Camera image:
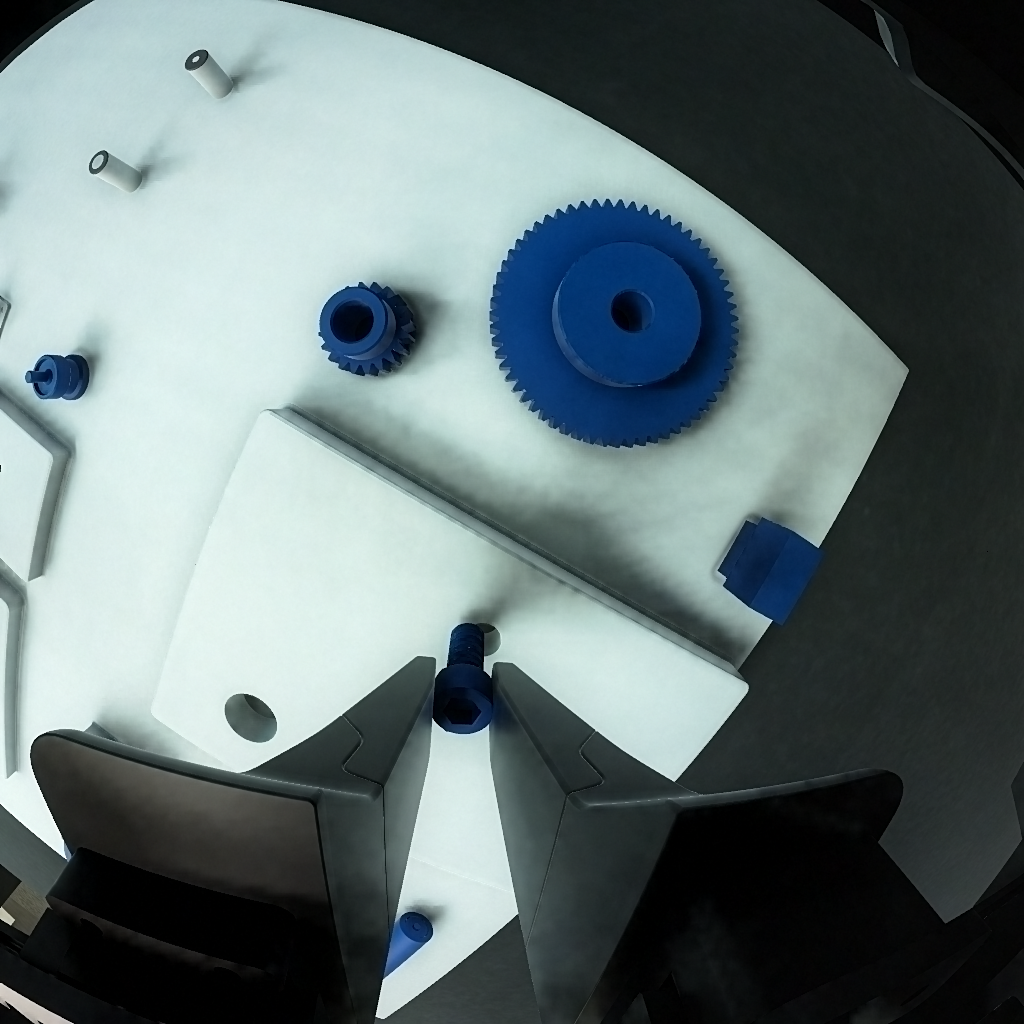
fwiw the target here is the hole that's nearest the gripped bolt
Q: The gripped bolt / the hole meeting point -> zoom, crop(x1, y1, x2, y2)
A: crop(390, 560, 560, 730)
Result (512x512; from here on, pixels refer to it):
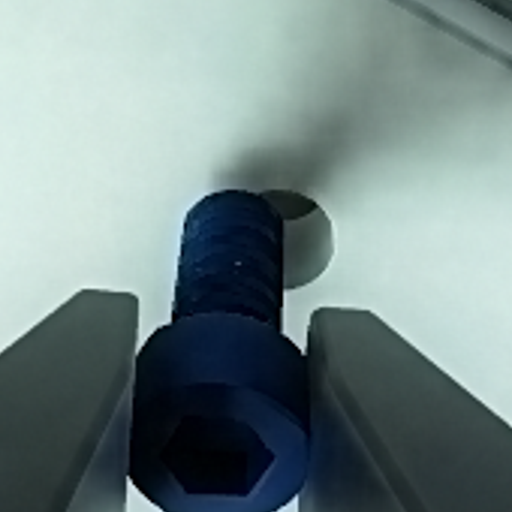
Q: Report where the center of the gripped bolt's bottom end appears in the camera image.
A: [233, 228]
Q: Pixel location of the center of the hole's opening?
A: [279, 241]
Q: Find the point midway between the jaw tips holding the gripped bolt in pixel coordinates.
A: [200, 368]
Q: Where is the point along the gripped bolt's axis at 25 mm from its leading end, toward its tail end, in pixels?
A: [218, 425]
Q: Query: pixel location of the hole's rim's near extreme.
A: [282, 191]
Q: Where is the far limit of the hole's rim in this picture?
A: [276, 290]
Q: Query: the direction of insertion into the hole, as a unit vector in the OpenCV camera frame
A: [-0.04, -0.19, 0.98]
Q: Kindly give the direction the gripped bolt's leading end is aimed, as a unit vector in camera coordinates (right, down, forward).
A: [-0.03, -0.32, 0.95]
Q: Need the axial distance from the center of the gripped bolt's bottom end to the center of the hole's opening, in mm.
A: 2.9 mm
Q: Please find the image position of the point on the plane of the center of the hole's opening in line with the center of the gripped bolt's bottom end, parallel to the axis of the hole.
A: [235, 213]
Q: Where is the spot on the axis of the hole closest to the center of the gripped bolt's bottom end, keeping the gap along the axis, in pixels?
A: [279, 256]
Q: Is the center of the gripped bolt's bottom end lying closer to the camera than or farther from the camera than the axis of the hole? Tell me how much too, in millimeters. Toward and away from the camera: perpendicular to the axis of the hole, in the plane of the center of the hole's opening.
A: closer, 2.3 mm
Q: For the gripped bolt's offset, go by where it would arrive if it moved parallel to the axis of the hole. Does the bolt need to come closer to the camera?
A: No.
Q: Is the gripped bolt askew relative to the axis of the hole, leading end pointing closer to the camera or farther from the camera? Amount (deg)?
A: closer, 8°
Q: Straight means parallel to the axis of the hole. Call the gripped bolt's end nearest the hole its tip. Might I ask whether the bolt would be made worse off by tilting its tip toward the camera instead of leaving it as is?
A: Yes
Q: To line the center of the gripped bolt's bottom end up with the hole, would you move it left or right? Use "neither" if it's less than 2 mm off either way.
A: right
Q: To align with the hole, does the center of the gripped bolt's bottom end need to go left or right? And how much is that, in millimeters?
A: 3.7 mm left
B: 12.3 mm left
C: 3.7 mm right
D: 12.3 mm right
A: C
